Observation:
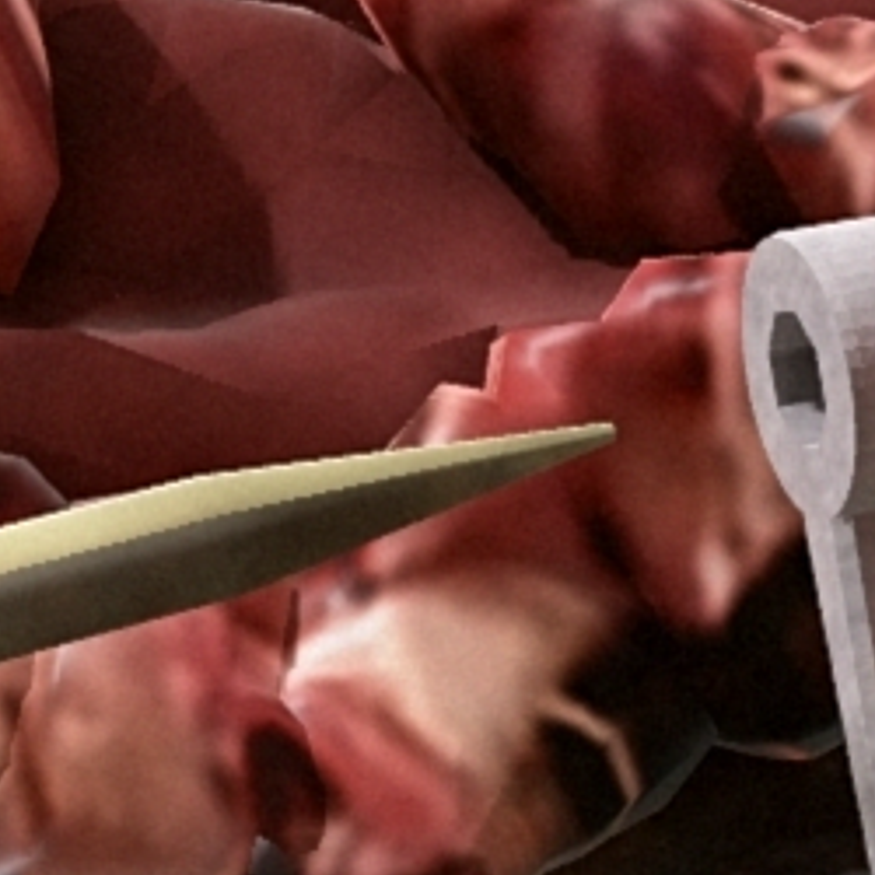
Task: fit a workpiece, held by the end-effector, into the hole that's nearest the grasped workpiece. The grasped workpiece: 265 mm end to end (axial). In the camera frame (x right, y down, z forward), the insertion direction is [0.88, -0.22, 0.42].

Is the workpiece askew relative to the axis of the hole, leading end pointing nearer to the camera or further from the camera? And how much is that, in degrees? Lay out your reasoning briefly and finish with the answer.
If it were straight, the workpiece would be seen about 72° from end-on
It's seen about 74° from end-on
Its tail end leans 74 - 72 = 2° further from the camera, so its leading end points nearer to the camera
Answer: 2° nearer
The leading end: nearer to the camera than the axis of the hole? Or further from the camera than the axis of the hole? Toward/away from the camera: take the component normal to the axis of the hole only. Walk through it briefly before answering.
Leading end at (612,431), hole at (796,379)
Gap along the axis ≈ 7.5 mm
Pushed straight in, it lands at (786,399)
Its miss has a component of 13.9 px further from the camera
Scale that way ≈ 8.66 px/mm
Offset = 13.9 / 8.66 = 1.6 mm
Answer: Further
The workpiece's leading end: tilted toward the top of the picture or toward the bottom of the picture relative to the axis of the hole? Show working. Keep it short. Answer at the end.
Leading end at (612,431)
20 mm back along its center line: (114,564)
If it were straight, that would be at (106,525)
The difference has a component of 40.7 px toward the bottom of the picture
At about 26.89 px/mm, that's 40.7 / 26.89 = 1.5 mm
Its tail end leans asin(1.5 / 20) = 4° that way, so its leading end points toward the top of the picture
Answer: Up
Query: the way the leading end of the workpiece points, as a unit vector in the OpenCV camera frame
[0.88, -0.29, 0.38]
